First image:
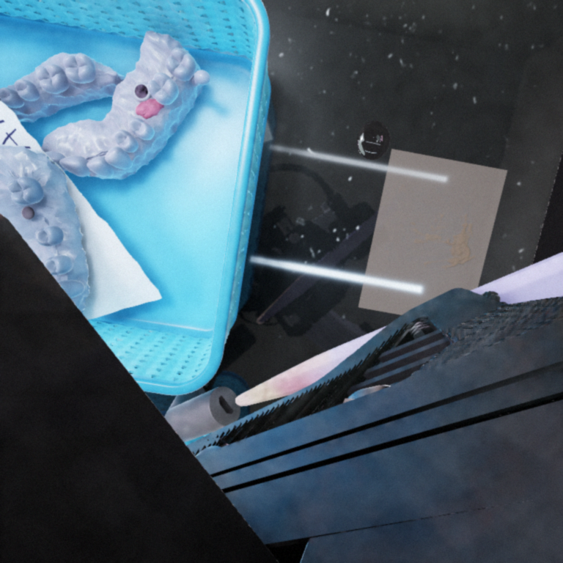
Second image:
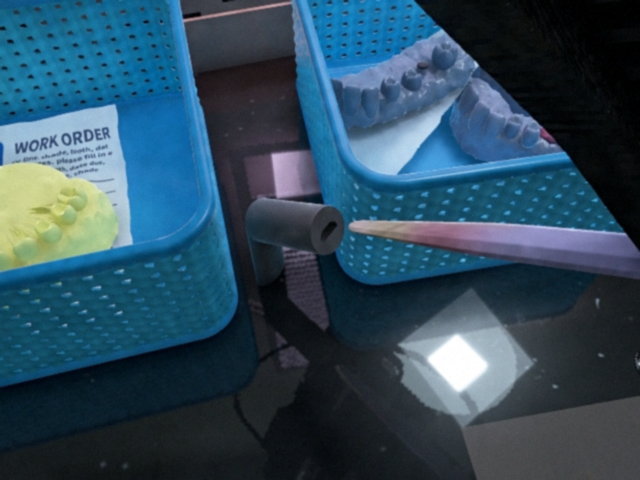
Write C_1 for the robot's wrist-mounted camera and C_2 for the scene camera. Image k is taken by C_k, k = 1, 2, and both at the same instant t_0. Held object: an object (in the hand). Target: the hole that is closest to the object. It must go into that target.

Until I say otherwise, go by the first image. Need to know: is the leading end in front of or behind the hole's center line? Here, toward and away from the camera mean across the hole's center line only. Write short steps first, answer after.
The first image: leading end at (236, 403), hole at (225, 405)
The second image: leading end at (350, 225), hole at (328, 230)
Let g be the gap along the axis, d the offset away from the first image's camera, and s the offset downward in the first image
s ≈ 0.6 mm
In the first image it looks 3.9 mm out along the axis: 0.65 g + 0.76 d = 3.9
In the second image it looks -2.4 mm across the axis (down is positive): 0.9 d + 0.43 s = -2.4
Solving: g = 9.5 mm, d = -3.0 mm
Answer: In front
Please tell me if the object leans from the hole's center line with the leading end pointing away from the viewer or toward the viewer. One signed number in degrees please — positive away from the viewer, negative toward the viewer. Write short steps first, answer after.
If it were straight, the object would be seen about 42° from end-on
It's seen about 40° from end-on
Its tail end leans 42 - 40 = 2° toward the viewer, so its leading end points away from the viewer
Answer: 2
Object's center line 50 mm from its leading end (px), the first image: (350, 359)
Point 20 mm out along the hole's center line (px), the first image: (262, 390)
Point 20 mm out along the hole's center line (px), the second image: (383, 239)
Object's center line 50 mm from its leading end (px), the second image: (534, 245)
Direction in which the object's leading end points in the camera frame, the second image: [-0.70, -0.10, 0.71]
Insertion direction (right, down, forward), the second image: [-0.71, -0.13, 0.69]
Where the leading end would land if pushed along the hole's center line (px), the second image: (325, 221)
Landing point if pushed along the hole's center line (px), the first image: (220, 409)
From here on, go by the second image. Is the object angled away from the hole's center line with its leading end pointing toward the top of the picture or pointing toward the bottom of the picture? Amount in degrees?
Down, 1 deg
